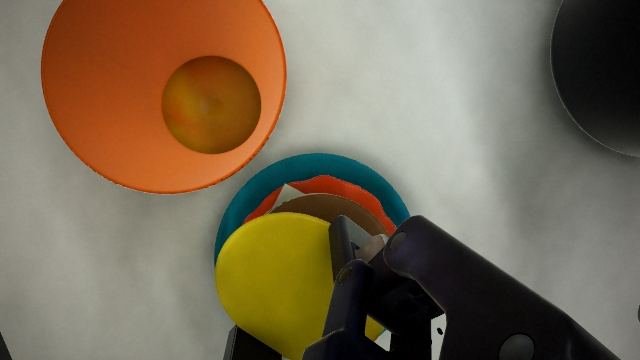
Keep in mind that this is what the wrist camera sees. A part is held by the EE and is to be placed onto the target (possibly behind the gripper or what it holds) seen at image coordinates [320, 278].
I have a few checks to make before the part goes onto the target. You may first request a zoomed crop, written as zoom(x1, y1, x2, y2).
zoom(110, 0, 470, 360)
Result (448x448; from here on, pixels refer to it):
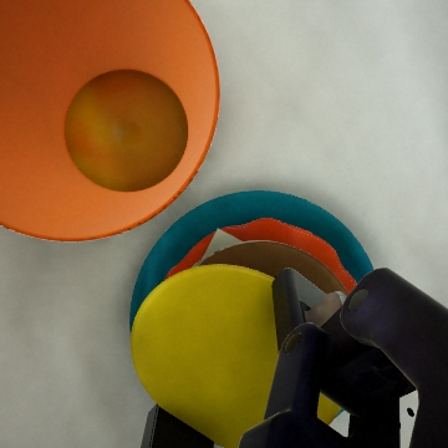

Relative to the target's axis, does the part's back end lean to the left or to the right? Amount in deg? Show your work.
Leading end at (239, 360)
10 mm back along its center line: (239, 379)
If it were straight, that would be at (239, 370)
The difference has a component of 0.4 px to the right
At about 3.52 px/mm, that's 0.4 / 3.52 = 0.1 mm
Its back end leans asin(0.1 / 10) = 1° that way, so its leading end points to the left
Final answer: Right, 1°

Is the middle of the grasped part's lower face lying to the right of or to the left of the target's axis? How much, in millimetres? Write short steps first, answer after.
Leading end at (239, 360), target at (262, 346)
Gap along the axis ≈ 16.4 mm
Pushed straight on, it lands at (238, 346)
Its miss has a component of 23.3 px to the left
Scale that way ≈ 3.02 px/mm
Offset = 23.3 / 3.02 = 7.7 mm
Final answer: Left, 7.7 mm

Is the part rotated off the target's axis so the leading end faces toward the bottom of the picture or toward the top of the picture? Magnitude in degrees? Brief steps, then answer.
Leading end at (239, 360)
10 mm back along its center line: (239, 379)
If it were straight, that would be at (239, 370)
The difference has a component of 9.5 px toward the bottom of the picture
At about 3.48 px/mm, that's 9.5 / 3.48 = 2.7 mm
Its back end leans asin(2.7 / 10) = 16° that way, so its leading end points toward the top of the picture
Final answer: Up, 16°

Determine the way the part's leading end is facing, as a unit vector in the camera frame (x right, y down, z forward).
[-0.05, -0.31, 0.95]

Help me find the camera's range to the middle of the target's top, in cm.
19.1 cm
